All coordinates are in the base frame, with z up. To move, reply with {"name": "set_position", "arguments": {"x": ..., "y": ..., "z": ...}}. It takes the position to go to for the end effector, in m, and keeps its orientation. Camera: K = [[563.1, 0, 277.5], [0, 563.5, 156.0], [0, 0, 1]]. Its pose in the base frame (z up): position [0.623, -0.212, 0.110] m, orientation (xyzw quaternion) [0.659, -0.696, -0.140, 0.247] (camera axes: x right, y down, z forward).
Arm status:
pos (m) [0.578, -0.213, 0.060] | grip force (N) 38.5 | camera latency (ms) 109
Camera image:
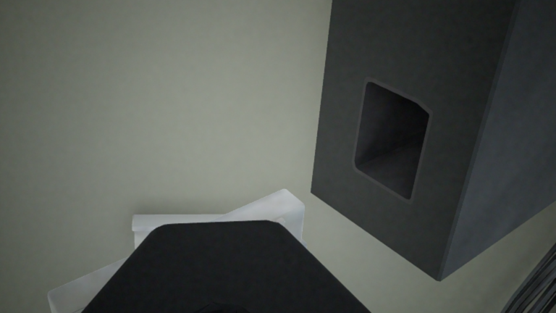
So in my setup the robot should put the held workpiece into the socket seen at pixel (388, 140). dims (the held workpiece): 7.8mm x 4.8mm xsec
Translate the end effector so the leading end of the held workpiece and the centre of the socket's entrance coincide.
{"name": "set_position", "arguments": {"x": 0.588, "y": -0.224, "z": 0.060}}

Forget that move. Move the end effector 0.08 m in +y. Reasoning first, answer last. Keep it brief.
Now at [0.578, -0.213, 0.060]
Move by [0.000, 0.080, 0.000]
x: 0.578 + 0.000 = 0.578
y: -0.213 + 0.080 = -0.133
z: 0.060 + 0.000 = 0.060
=> {"name": "set_position", "arguments": {"x": 0.578, "y": -0.133, "z": 0.060}}
